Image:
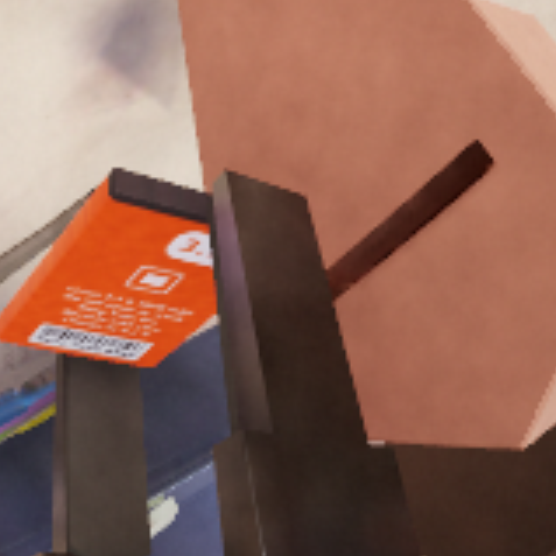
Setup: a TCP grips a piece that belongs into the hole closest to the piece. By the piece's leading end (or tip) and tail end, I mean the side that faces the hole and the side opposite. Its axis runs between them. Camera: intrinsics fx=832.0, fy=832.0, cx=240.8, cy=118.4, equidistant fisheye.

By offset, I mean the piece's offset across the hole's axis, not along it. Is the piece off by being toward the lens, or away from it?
Away from the lens, 23.4 mm.

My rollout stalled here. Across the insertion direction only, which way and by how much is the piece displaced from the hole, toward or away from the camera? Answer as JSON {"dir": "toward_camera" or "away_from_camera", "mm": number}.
{"dir": "away_from_camera", "mm": 23.4}

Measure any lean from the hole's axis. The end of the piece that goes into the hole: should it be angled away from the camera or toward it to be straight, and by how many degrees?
Away from the camera, 12°

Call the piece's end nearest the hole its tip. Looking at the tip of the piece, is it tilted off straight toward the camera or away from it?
Toward

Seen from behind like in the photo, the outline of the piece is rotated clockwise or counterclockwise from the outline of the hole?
clockwise

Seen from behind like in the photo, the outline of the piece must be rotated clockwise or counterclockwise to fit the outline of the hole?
counterclockwise

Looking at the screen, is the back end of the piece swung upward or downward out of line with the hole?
upward

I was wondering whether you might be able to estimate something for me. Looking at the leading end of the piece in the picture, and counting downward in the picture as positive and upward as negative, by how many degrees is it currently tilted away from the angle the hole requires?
+20°

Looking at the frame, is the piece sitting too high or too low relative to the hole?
Too low
